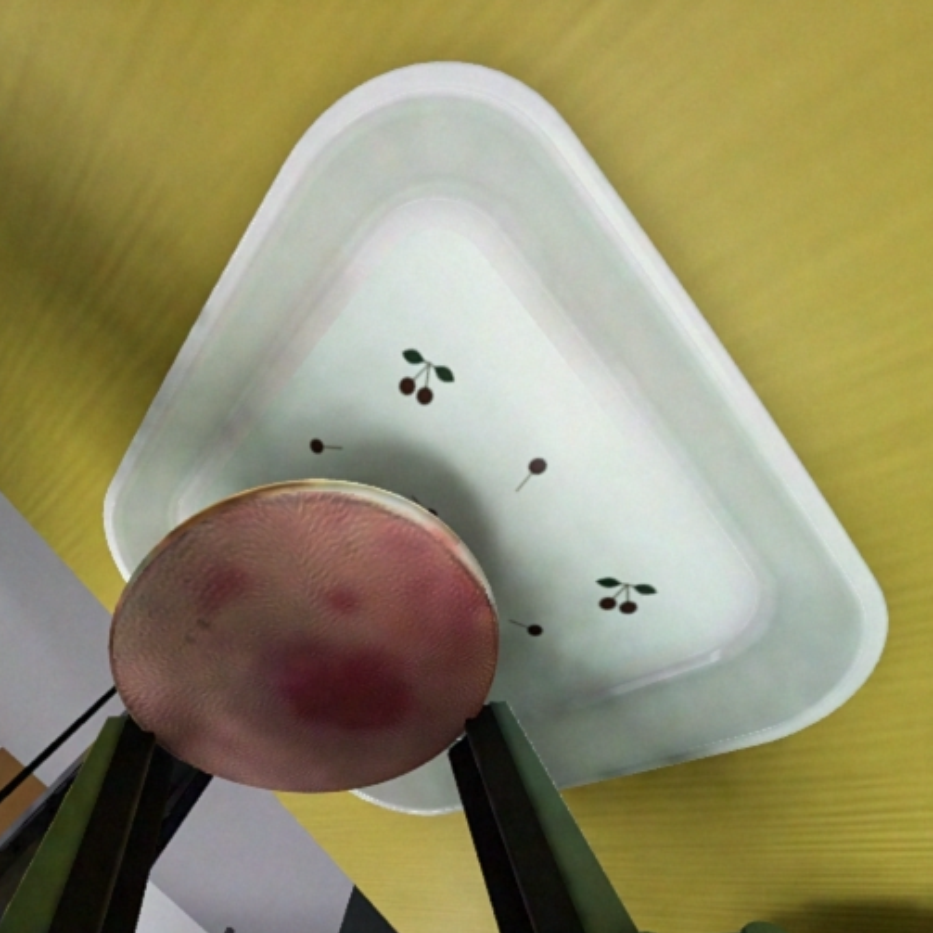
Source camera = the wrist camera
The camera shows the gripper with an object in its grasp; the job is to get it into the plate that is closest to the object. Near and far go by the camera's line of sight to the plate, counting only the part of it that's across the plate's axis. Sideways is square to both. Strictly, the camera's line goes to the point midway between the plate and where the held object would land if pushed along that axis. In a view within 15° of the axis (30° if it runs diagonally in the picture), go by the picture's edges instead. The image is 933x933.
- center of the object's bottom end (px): (314, 665)
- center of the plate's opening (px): (393, 600)
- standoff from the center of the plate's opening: 24.6 mm
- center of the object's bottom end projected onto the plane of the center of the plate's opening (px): (350, 606)
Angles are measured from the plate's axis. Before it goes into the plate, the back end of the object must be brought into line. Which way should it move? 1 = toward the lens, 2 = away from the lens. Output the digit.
2
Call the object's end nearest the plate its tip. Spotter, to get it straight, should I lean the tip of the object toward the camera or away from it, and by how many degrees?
Toward the camera, 12°
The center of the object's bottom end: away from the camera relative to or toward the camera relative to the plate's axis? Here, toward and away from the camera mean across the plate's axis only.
away
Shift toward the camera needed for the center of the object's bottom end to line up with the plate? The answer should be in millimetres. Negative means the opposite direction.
+8.9
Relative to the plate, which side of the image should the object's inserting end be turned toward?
Right
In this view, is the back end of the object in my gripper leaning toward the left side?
No
